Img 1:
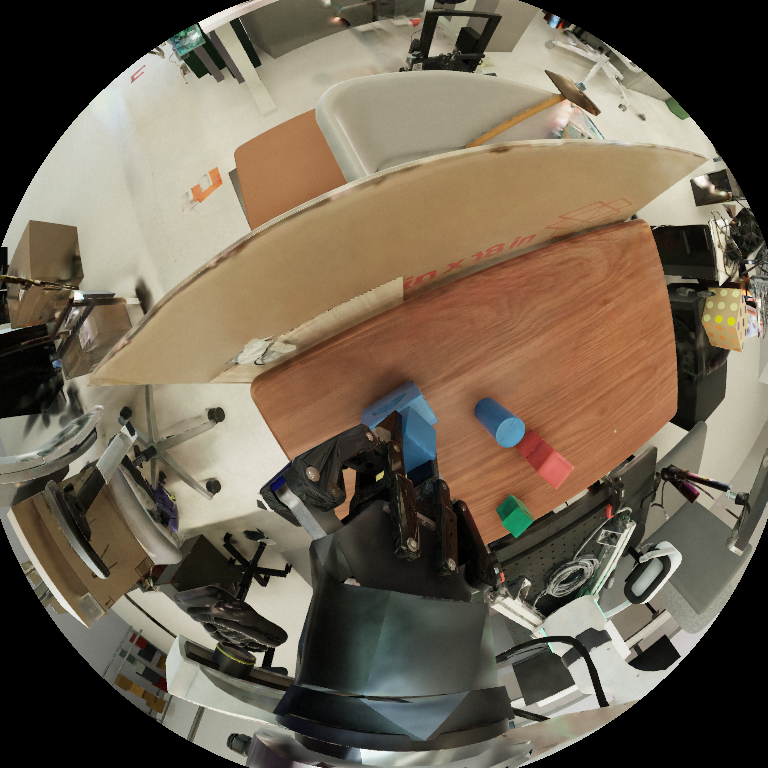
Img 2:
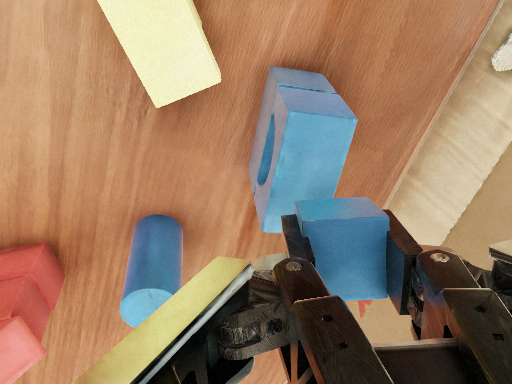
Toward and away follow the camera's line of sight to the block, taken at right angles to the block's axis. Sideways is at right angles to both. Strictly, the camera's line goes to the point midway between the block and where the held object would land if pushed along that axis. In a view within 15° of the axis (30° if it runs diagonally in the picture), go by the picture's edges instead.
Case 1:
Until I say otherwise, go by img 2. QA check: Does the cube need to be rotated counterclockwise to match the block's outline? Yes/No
No
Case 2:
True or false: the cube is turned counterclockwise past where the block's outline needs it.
True
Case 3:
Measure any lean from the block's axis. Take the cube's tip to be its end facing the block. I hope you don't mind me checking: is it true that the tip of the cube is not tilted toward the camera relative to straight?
Yes
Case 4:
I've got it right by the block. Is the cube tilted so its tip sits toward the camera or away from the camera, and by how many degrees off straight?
Tip away from the camera, 21°
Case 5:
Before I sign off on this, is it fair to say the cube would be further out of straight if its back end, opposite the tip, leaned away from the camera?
No
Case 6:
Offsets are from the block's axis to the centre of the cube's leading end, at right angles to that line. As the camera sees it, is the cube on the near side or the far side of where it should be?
the far side
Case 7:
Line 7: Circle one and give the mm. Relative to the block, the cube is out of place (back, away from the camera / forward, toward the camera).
Back, away from the camera, 11.2 mm
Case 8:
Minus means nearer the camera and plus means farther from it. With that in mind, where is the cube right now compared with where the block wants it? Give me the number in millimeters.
+11.2 mm
